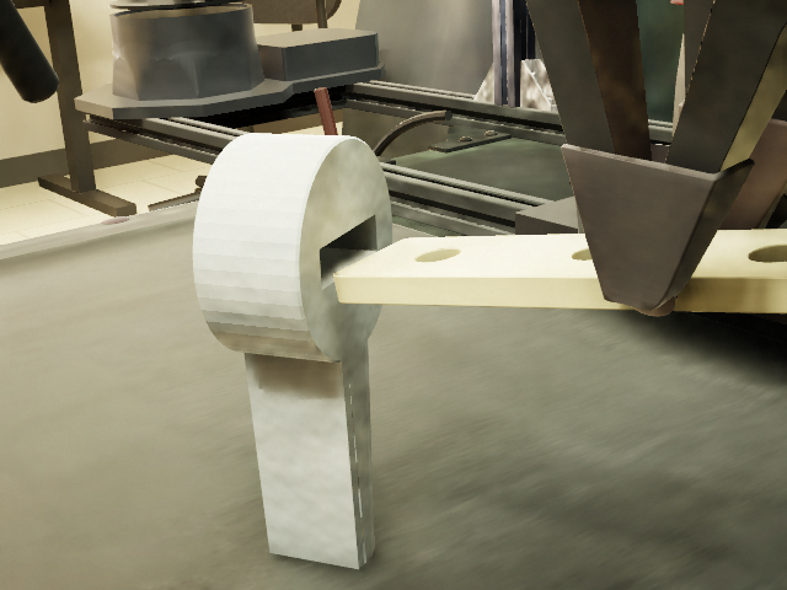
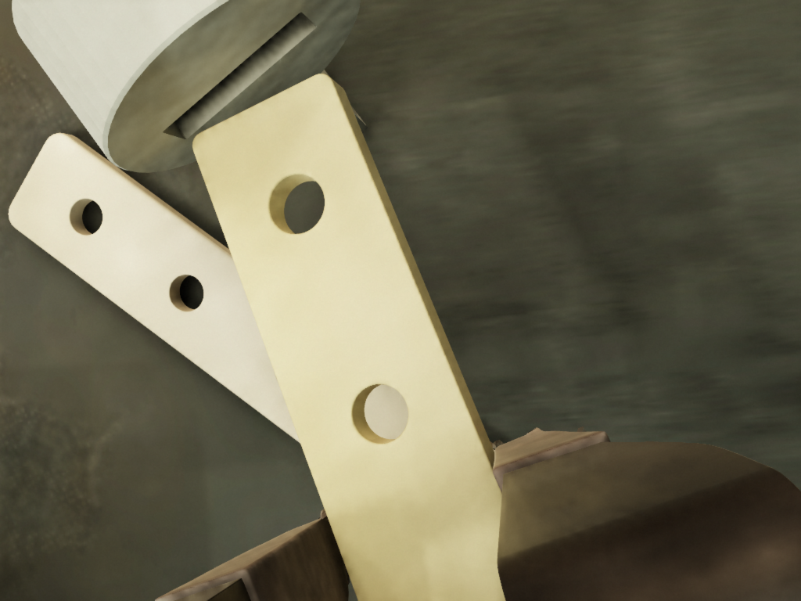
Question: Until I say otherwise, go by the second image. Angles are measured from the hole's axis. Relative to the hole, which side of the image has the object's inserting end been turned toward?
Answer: Right
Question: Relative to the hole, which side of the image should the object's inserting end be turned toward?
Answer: Left
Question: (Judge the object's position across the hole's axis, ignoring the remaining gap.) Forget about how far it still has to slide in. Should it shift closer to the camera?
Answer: Yes
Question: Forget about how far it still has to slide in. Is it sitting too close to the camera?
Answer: No
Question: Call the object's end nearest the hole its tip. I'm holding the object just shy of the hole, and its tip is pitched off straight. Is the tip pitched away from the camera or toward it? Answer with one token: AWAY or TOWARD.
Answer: AWAY
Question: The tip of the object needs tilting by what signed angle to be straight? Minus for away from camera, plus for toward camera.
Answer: +6°
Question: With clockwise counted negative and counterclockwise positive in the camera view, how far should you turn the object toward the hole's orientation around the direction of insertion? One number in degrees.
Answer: -2°
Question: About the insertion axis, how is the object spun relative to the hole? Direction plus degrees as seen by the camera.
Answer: CCW 2°
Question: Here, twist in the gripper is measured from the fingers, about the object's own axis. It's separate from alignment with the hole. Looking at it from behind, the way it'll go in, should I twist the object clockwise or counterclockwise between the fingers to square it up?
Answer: clockwise
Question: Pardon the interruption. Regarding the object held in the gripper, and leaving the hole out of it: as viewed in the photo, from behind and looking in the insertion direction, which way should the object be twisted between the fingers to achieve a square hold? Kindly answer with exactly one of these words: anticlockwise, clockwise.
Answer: clockwise
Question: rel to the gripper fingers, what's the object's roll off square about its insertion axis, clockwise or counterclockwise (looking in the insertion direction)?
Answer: counterclockwise
